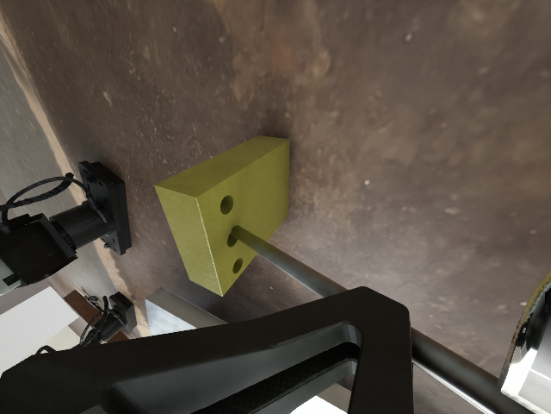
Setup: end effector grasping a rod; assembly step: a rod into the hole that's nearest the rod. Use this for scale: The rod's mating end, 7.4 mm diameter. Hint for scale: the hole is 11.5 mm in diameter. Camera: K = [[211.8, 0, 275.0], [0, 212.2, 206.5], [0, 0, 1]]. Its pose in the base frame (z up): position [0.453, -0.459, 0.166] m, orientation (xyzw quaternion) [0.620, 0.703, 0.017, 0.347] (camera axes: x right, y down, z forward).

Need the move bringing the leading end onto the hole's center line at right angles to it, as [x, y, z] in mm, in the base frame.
[5.6, 0.0, 1.8]
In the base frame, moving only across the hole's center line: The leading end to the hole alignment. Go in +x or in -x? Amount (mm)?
5.6 mm +x
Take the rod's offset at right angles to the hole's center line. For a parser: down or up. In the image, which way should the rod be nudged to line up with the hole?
down
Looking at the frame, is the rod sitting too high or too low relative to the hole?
Too high
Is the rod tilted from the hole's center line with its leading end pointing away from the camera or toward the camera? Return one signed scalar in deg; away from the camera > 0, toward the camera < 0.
27
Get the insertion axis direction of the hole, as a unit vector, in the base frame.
[-0.01, -1.00, 0.00]
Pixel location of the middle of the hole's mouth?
[233, 238]
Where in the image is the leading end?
[235, 230]
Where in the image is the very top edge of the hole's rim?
[236, 229]
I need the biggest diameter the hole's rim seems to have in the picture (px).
19
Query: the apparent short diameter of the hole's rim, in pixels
10
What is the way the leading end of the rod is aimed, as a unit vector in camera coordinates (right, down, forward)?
[-0.59, -0.20, 0.78]
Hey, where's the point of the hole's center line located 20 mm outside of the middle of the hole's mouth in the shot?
[259, 248]
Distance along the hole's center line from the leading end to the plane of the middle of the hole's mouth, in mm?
1.5 mm
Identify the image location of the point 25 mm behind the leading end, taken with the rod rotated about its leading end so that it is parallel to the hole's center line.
[270, 242]
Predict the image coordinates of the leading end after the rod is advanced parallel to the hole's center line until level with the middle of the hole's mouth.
[233, 229]
